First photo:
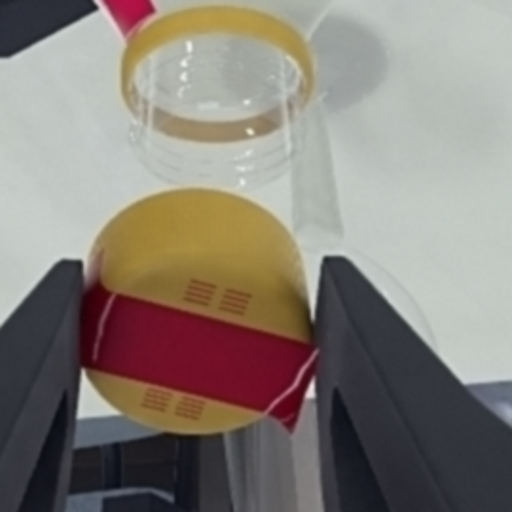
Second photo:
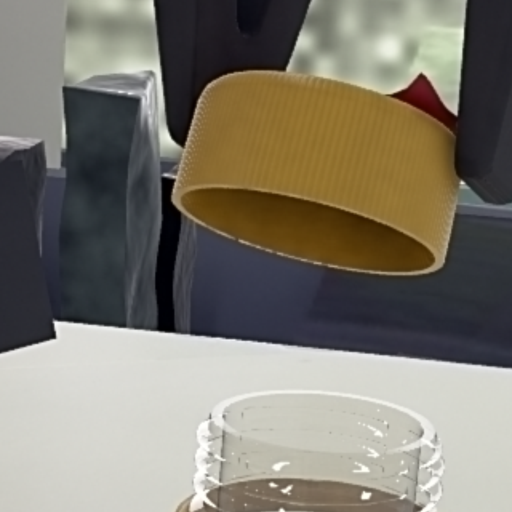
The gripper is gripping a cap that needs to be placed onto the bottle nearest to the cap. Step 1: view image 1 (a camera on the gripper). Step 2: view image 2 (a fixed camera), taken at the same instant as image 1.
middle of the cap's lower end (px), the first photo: (194,281)
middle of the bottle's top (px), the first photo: (218,152)
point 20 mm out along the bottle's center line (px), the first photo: (219,278)
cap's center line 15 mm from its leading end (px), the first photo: (194,365)
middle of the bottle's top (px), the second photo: (323,420)
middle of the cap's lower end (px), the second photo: (307,232)
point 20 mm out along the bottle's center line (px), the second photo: (337,239)
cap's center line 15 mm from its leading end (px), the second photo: (339,100)
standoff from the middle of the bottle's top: 20.4 mm
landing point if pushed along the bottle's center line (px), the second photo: (294,415)
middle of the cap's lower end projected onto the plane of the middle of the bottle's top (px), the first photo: (196,153)

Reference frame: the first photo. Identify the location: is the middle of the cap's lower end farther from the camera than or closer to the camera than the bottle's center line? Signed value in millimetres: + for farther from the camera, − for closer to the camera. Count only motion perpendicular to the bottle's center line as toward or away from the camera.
0.2

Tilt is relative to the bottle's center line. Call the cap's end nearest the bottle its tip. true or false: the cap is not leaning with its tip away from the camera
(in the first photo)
false

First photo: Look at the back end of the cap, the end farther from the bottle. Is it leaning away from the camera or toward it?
Toward it

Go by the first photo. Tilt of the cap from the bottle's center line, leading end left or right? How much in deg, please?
left, 1 degree

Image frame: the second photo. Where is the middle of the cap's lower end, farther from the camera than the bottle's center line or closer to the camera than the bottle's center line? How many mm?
farther, 0.9 mm

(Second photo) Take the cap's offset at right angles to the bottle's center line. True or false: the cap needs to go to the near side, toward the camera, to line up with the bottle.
True

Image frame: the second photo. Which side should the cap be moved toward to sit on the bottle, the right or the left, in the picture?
right

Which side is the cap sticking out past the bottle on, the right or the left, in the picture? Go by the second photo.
left
